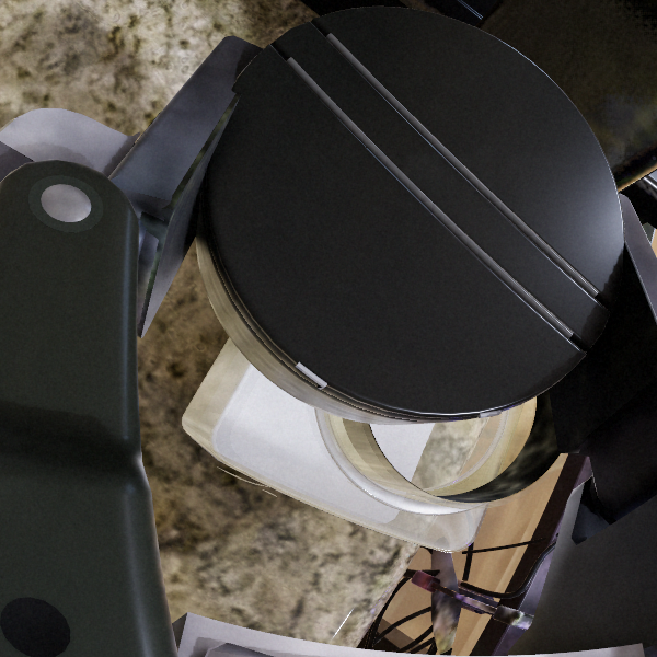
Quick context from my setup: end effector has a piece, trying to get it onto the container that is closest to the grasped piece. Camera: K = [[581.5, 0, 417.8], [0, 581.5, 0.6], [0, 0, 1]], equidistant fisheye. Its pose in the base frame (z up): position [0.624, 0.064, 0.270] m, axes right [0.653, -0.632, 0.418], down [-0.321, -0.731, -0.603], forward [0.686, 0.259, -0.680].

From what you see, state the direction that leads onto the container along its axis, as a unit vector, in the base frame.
[0.00, 0.00, -1.00]
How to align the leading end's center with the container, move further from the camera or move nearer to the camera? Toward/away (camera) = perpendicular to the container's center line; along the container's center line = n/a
Further
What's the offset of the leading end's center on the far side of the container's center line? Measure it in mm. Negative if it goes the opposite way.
-22
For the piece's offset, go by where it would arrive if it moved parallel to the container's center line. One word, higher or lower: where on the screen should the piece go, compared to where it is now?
lower
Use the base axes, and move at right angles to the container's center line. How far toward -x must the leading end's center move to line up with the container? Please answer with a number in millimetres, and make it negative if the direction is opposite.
-8
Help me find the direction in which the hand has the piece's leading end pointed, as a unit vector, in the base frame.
[0.02, -0.05, -1.00]
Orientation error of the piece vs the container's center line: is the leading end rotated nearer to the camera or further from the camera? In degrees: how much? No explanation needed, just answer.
Further, 2°
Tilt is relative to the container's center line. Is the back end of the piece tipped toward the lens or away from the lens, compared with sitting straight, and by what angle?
Toward the lens, 2°
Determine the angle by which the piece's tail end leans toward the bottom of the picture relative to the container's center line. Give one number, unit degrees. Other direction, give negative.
-2
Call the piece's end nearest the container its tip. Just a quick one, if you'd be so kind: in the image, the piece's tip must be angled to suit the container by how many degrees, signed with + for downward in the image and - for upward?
-2°
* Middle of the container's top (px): [481, 387]
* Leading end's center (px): [389, 235]
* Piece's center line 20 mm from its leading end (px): [444, 183]
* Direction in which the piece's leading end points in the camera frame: [-0.37, 0.63, 0.68]
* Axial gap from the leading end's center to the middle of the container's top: 28 mm
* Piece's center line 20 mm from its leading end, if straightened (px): [452, 188]
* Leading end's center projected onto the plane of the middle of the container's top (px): [332, 276]
